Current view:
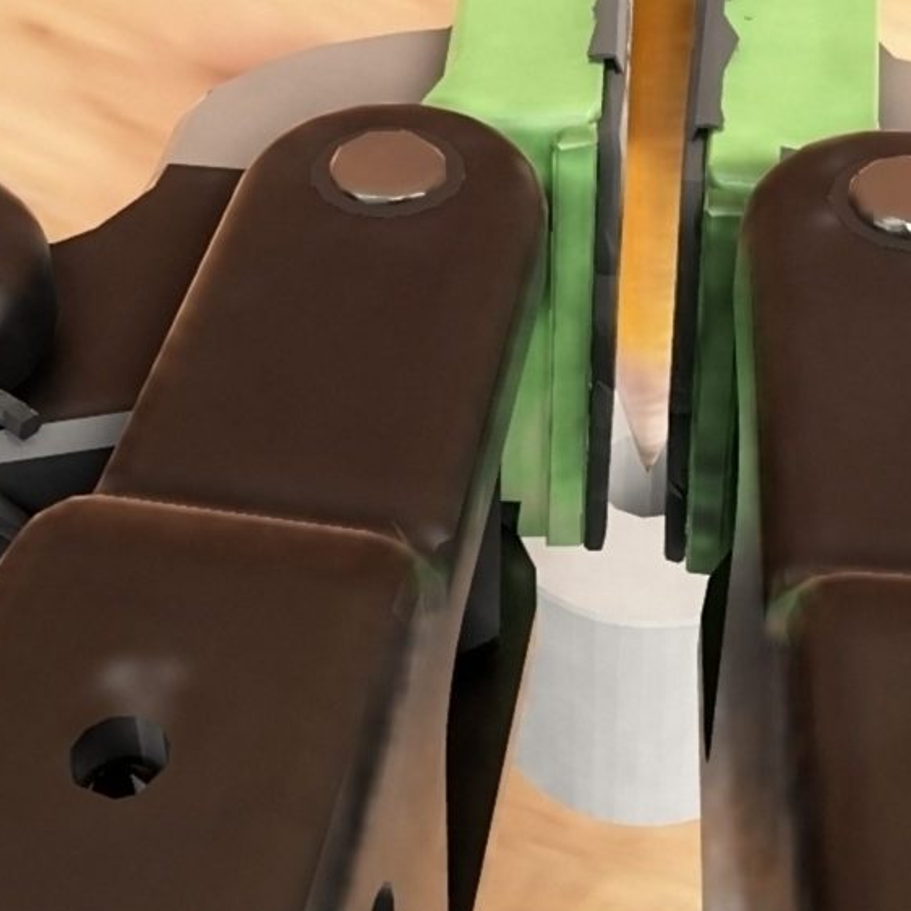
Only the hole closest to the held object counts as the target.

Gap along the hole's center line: 9.6 mm
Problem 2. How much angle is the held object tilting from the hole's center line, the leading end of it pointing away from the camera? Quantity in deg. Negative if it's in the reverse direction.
-1
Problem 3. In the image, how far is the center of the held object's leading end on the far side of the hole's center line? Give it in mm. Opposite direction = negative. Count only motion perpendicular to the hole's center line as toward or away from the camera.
-7.4
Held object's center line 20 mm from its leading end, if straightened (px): (654, 290)
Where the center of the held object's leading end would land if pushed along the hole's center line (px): (644, 549)
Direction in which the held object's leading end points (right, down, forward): [0.02, 0.73, 0.69]
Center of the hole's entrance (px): (648, 474)
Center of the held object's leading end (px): (647, 473)
